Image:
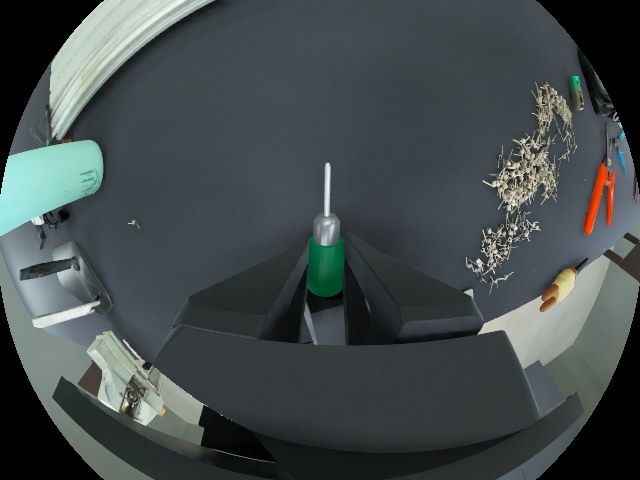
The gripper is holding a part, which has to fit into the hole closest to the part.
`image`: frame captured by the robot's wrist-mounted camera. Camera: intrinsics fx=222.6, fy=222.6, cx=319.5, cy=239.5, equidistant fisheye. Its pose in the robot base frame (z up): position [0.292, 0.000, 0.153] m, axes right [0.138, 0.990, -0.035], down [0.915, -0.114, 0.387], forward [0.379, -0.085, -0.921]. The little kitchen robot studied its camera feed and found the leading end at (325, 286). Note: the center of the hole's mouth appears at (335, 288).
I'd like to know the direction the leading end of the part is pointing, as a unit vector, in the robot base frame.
[0.99, -0.15, -0.05]
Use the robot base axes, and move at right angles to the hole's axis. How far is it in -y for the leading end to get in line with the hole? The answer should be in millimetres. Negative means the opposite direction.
-5.2
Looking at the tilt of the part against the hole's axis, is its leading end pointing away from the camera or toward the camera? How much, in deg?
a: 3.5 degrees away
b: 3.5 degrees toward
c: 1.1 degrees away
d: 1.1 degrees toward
a
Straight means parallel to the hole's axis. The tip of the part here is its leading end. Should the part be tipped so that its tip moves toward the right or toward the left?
Its tip should move toward the right.
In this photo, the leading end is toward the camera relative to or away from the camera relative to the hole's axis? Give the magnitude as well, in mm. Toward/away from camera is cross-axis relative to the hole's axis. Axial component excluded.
away, 0.8 mm
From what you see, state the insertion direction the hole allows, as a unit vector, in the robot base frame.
[1.00, 0.00, 0.00]
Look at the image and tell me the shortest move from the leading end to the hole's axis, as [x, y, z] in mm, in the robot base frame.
[0.0, 5.2, 0.4]
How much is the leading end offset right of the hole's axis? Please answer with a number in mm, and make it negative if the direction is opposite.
-5.1
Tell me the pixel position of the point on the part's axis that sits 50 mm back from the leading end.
(327, 190)
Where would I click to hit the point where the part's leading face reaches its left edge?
(307, 286)
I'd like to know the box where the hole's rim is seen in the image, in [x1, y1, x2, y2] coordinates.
[316, 277, 354, 299]
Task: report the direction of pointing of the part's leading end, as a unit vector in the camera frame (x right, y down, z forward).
[-0.01, 0.90, 0.43]
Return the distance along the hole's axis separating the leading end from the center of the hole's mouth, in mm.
1.4 mm
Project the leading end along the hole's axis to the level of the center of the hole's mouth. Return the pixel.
(325, 288)
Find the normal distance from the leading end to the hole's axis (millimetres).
5.2 mm
